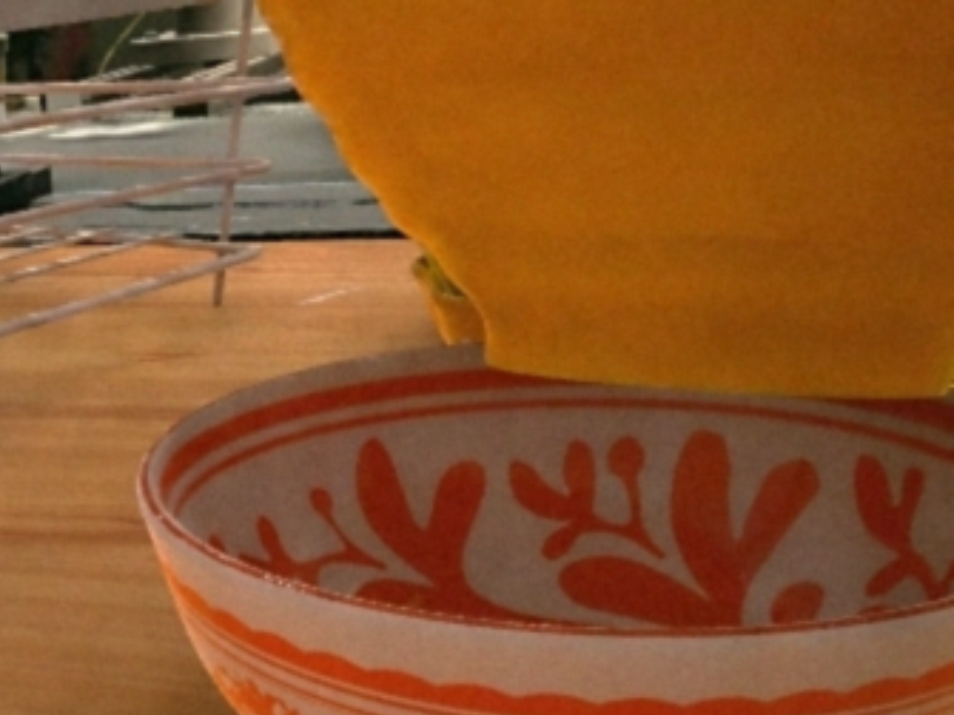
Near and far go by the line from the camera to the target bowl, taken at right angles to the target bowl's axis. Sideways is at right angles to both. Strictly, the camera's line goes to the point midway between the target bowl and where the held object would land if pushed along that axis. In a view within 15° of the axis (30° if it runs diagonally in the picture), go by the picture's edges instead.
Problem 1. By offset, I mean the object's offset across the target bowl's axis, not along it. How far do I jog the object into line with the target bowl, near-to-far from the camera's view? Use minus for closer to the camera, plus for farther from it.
-12.3 mm

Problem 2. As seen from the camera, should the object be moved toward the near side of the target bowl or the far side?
near

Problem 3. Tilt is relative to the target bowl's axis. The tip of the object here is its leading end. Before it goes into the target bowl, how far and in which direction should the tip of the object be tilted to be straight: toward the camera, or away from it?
12° away from the camera

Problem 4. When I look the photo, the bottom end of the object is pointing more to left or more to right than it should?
left

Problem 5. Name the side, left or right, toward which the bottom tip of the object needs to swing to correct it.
right

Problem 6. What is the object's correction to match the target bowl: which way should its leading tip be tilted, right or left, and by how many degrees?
Right, 3 degrees

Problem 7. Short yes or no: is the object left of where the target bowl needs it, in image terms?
No

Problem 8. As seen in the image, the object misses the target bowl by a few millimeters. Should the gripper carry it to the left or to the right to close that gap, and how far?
To the left, 14.7 mm
